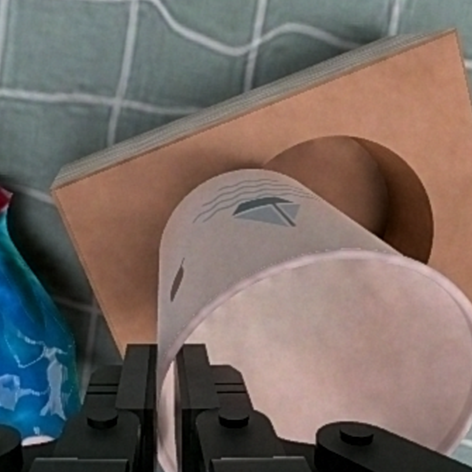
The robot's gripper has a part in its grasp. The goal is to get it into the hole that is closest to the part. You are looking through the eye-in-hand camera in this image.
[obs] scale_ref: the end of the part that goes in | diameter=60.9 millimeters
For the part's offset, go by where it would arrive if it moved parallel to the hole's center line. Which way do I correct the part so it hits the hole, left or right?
right
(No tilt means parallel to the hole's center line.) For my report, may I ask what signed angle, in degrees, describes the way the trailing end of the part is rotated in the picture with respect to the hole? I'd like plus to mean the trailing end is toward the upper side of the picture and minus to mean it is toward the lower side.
-12°
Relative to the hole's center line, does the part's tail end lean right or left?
right
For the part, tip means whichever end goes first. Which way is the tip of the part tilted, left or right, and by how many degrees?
Left, 3 degrees
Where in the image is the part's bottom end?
(242, 247)
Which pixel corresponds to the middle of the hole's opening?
(330, 242)
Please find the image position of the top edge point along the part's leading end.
(250, 167)
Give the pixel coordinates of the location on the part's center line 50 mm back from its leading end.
(286, 336)
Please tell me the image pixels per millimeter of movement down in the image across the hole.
3.1
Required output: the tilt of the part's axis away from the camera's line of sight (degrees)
29°
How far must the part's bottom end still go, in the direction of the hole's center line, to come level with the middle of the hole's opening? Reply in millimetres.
6.5 mm
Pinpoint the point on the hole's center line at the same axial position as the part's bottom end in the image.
(336, 247)
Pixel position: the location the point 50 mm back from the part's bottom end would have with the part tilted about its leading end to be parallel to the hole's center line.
(278, 297)
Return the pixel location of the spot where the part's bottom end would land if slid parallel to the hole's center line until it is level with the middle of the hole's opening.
(239, 242)
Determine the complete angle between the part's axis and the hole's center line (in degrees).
12°
